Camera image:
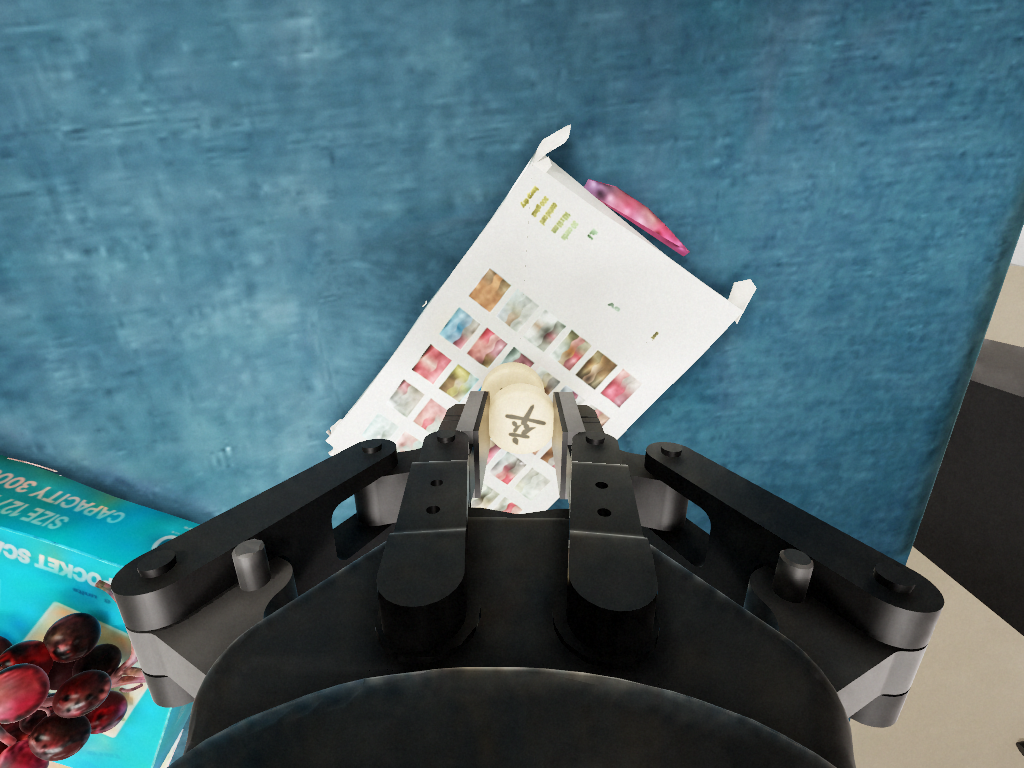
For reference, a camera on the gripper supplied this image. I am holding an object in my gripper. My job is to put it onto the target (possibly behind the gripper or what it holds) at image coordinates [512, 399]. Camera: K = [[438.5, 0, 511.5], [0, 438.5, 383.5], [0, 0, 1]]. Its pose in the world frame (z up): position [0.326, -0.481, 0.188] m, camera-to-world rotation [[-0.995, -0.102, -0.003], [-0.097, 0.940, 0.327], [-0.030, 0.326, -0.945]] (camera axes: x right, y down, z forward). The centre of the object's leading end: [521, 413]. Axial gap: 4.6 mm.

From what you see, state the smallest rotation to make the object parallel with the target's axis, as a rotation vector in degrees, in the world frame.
[1, 0, 0]
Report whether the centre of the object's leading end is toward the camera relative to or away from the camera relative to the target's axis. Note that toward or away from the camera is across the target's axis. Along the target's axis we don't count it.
away
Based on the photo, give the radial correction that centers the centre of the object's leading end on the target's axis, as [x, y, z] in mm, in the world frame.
[3.9, -3.5, 0.0]
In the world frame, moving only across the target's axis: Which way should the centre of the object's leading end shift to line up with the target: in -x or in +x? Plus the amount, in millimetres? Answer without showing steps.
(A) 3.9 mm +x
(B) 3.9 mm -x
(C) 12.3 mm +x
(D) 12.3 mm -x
A
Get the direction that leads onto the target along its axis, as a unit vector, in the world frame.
[0.00, 0.00, -1.00]
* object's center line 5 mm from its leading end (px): [521, 418]
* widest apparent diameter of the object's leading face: 67 px
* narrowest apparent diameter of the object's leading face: 61 px
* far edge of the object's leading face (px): [519, 443]
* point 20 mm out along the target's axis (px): [510, 420]
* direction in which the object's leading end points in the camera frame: [0.03, -0.34, 0.94]
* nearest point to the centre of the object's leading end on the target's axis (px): [511, 404]
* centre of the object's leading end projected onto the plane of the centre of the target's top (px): [521, 408]
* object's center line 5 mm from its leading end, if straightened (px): [521, 418]
